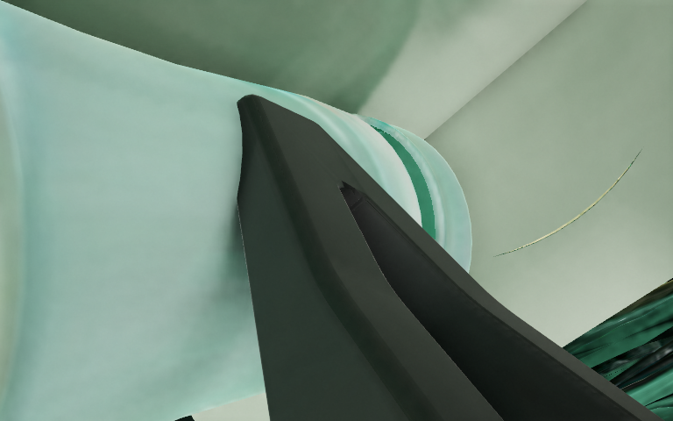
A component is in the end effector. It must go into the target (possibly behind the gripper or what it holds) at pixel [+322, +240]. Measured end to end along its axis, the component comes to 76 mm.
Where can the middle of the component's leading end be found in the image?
(299, 236)

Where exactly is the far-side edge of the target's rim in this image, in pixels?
(234, 221)

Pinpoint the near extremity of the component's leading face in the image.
(421, 260)

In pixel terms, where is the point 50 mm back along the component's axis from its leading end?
(61, 242)

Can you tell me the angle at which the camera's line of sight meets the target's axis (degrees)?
37°

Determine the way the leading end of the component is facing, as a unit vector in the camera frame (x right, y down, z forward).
[0.49, 0.02, 0.87]

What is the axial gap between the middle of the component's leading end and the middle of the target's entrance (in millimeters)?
10.0 mm

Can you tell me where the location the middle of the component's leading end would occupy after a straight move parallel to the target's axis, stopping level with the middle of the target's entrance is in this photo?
(331, 243)

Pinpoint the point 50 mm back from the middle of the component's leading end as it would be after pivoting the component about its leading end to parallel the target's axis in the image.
(37, 179)

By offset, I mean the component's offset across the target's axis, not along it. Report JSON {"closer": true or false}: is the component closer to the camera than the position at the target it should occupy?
{"closer": true}

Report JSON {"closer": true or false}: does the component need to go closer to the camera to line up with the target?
{"closer": false}

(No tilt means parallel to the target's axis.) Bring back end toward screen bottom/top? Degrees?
Toward screen top, 7°

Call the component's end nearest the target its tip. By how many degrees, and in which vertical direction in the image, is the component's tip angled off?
7° up

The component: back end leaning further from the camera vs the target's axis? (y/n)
no

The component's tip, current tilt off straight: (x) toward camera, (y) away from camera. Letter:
y
